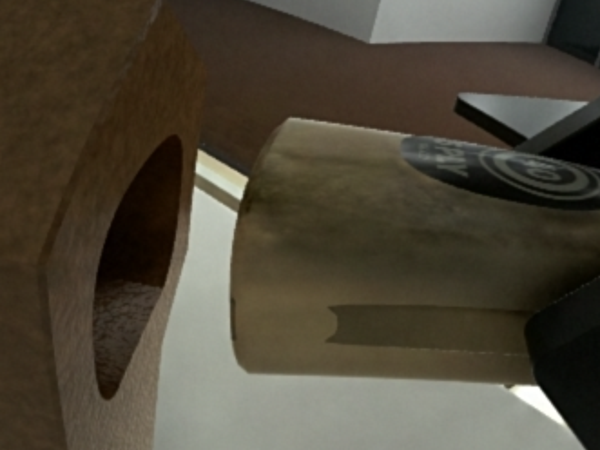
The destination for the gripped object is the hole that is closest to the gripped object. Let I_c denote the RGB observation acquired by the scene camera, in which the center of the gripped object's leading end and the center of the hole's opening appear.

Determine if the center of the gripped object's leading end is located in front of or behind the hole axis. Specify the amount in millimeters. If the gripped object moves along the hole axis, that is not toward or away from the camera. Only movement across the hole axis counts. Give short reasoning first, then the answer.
Leading end at (257, 231), hole at (143, 254)
Gap along the axis ≈ 13.5 mm
Pushed straight in, it lands at (149, 211)
Its miss has a component of 2.0 px toward the viewer
Scale that way ≈ 1.93 px/mm
Offset = 2.0 / 1.93 = 1.0 mm
Final answer: 1.0 mm in front
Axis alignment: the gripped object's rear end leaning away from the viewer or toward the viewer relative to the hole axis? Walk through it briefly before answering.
If it were straight, the gripped object would be seen about 86° from end-on
It's seen about 79° from end-on
Its rear end leans 86 - 79 = 7° toward the viewer, so its leading end points away from the viewer
Final answer: toward
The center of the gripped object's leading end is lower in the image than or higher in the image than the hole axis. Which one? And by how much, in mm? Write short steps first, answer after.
Leading end at (257, 231), hole at (143, 254)
Gap along the axis ≈ 13.5 mm
Pushed straight in, it lands at (149, 211)
Its miss has a component of 42.9 px toward the top of the picture
Scale that way ≈ 8.27 px/mm
Offset = 42.9 / 8.27 = 5.2 mm
Final answer: 5.2 mm higher
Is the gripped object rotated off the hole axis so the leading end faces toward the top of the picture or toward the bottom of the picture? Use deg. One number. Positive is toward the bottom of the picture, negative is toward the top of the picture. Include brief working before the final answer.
Leading end at (257, 231)
30 mm back along its center line: (507, 263)
If it were straight, that would be at (496, 281)
The difference has a component of 19.2 px toward the top of the picture
At about 8.14 px/mm, that's 19.2 / 8.14 = 2.4 mm
Its rear end leans asin(2.4 / 30) = 5° that way, so its leading end points toward the bottom of the picture
Final answer: 5
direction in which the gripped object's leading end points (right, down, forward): [-0.99, -0.12, -0.04]
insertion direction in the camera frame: [-0.97, -0.19, -0.16]
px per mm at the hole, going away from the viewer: 1.9
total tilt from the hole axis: 8°
